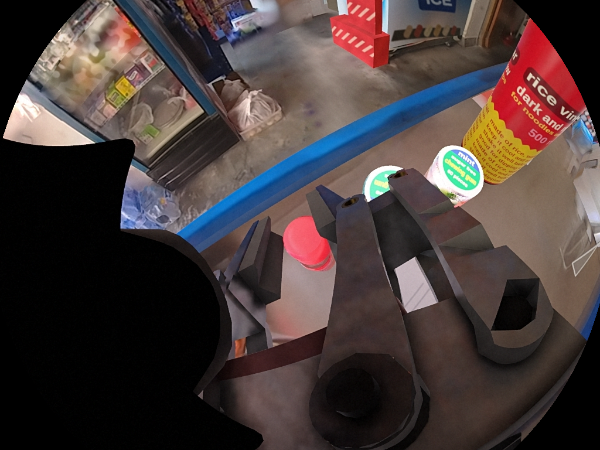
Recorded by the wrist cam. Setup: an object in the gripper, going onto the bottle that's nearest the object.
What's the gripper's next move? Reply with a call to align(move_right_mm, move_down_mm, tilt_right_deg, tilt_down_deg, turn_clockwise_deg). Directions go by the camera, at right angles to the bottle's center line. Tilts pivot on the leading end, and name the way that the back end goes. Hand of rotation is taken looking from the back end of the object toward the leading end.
align(-2.3, 2.8, 7, 9, 0)
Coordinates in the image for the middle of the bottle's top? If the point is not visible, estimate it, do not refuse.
(309, 249)
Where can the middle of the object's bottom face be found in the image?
(311, 244)
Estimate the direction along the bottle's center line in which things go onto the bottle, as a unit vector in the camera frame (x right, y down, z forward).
[0.21, 0.23, 0.95]
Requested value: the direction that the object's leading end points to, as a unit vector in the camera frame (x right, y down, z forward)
[0.33, 0.37, 0.87]
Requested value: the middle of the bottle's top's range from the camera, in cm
15.1 cm
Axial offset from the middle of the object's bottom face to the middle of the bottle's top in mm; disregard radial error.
Unclear from nearly end-on: roughly 0 to 16 mm. A side view would settle it.
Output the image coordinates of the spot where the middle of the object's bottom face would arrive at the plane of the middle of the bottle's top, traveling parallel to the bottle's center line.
(312, 245)
